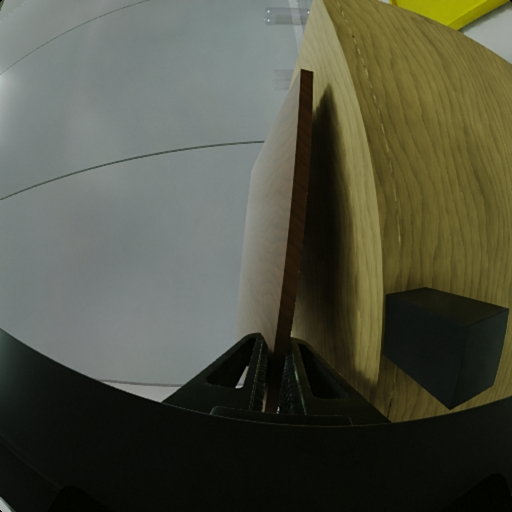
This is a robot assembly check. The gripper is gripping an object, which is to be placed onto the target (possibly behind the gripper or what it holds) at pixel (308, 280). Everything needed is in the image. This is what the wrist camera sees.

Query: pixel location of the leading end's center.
(260, 260)
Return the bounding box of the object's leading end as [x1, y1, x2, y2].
[240, 71, 313, 455]
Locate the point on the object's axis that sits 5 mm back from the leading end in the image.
(252, 259)
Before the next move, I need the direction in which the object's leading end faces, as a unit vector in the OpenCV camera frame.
[0.99, 0.10, 0.14]
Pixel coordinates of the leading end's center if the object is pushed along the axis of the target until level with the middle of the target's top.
(306, 256)
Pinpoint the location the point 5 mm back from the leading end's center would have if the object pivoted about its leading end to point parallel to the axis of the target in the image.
(252, 260)
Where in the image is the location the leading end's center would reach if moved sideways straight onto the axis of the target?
(263, 285)
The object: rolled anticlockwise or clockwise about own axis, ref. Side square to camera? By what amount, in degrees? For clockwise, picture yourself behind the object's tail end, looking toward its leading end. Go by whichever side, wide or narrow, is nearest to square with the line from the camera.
Clockwise, 4°
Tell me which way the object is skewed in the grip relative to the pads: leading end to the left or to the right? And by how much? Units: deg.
Can't tell exactly from this view: probably between 58° right and 87° right. I'd look again from closer, or from another side.
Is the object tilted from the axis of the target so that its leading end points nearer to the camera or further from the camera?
Further
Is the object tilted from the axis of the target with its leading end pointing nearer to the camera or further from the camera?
Further
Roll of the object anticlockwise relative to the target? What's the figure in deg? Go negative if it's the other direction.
-1
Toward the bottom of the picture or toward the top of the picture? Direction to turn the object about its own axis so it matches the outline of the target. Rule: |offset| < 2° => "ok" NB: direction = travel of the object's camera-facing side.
ok
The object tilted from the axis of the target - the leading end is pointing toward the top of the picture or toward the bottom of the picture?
Down
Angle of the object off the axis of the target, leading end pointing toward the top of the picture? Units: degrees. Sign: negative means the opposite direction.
-10
